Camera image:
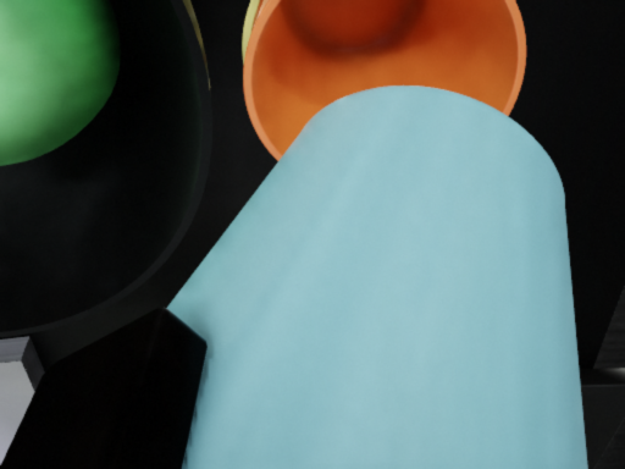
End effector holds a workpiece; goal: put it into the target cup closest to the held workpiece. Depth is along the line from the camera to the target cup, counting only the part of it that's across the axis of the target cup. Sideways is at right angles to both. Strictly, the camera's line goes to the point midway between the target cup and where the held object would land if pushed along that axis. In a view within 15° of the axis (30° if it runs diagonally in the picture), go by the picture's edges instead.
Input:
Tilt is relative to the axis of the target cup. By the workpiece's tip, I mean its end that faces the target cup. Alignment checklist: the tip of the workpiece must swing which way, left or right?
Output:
left
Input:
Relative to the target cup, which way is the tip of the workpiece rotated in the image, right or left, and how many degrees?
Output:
Right, 24 degrees
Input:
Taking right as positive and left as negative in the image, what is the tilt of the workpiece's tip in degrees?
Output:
24°
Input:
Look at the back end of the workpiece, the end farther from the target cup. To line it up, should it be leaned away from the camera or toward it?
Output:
Toward it
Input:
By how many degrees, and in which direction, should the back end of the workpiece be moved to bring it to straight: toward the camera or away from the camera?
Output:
2°, toward the camera
